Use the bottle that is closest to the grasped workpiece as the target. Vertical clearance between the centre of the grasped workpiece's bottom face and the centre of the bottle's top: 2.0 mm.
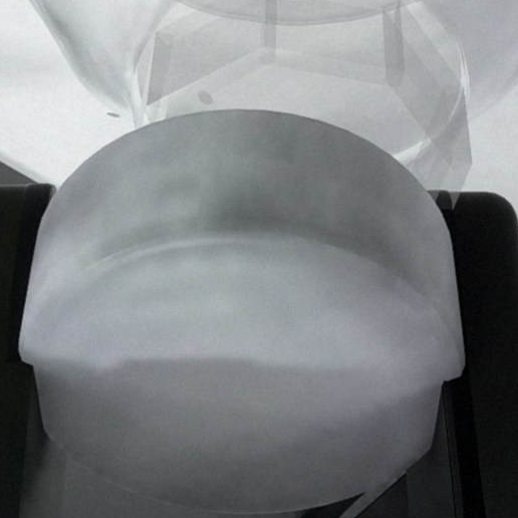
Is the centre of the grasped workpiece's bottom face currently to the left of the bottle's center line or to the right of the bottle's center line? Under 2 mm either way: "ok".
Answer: Left

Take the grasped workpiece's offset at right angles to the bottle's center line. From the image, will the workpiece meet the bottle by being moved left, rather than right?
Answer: No

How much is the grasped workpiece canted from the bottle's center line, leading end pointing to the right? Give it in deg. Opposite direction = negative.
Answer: -1

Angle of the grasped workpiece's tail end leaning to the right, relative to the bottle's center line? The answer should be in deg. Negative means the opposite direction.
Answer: 1

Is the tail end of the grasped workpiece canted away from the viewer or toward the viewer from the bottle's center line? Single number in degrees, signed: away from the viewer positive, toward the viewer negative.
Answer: 0

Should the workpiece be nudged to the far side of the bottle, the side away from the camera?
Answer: No

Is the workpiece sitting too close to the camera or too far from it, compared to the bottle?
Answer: Too far

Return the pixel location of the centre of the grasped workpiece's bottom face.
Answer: (242, 260)

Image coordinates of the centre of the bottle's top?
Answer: (297, 184)

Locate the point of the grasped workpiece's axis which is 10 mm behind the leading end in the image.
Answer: (239, 367)

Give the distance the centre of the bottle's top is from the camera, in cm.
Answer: 10.6 cm

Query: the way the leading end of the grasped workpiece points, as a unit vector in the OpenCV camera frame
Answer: [0.06, -0.69, 0.72]

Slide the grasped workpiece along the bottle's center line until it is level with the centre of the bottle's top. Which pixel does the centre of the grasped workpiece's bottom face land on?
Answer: (243, 240)

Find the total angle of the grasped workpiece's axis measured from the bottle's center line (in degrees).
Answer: 1 deg
